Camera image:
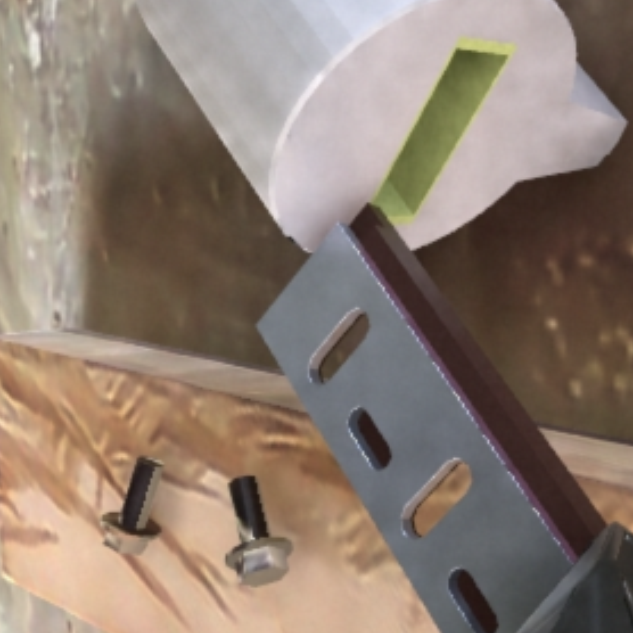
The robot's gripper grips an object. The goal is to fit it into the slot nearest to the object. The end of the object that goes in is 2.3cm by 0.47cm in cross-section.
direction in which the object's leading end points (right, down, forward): [-0.54, -0.74, 0.40]
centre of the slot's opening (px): [433, 139]

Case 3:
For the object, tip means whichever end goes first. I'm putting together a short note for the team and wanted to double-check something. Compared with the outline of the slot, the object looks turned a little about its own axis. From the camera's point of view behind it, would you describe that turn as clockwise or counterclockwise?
Clockwise

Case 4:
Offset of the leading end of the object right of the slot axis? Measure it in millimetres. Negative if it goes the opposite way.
-22.2
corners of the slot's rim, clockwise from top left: [457, 48], [508, 55], [413, 215], [363, 216]
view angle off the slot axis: 55.6°

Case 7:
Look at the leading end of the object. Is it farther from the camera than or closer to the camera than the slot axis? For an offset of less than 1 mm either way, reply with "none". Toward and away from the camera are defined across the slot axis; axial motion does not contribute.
farther

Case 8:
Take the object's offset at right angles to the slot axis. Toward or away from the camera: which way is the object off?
Away from the camera
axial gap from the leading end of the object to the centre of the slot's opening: 2.7 mm
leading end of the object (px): [316, 267]
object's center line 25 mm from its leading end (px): [407, 405]

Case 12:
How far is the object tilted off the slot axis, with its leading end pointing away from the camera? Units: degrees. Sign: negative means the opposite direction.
5.6

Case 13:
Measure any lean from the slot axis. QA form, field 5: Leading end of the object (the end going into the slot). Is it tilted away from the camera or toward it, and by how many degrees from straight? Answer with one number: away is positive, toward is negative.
5.6°
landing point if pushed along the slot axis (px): [306, 252]
